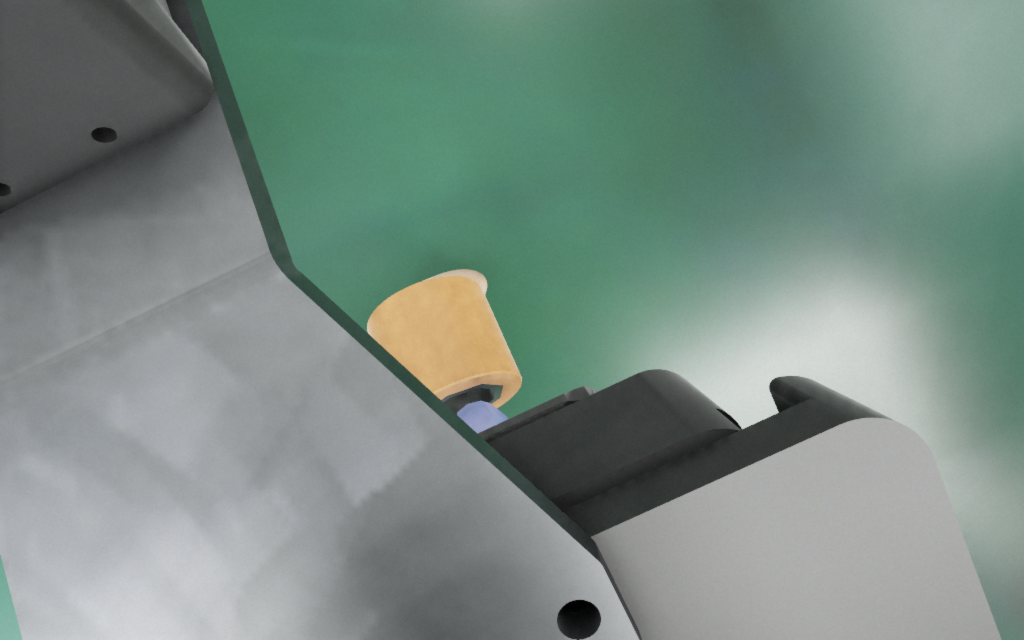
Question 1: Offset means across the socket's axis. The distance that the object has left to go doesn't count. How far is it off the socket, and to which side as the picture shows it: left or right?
2.2 mm to the right
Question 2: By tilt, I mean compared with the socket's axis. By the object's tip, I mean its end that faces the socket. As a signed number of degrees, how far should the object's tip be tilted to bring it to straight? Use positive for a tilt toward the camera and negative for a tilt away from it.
+13.7°
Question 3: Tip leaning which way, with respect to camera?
Away from the camera.
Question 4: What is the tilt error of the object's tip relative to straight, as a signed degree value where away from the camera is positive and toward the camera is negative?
+13.7°
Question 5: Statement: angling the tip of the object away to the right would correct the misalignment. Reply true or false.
false
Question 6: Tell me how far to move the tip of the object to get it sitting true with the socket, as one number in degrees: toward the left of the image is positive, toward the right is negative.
2.9°
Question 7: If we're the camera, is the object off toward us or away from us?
away from us
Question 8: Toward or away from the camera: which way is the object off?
Away from the camera
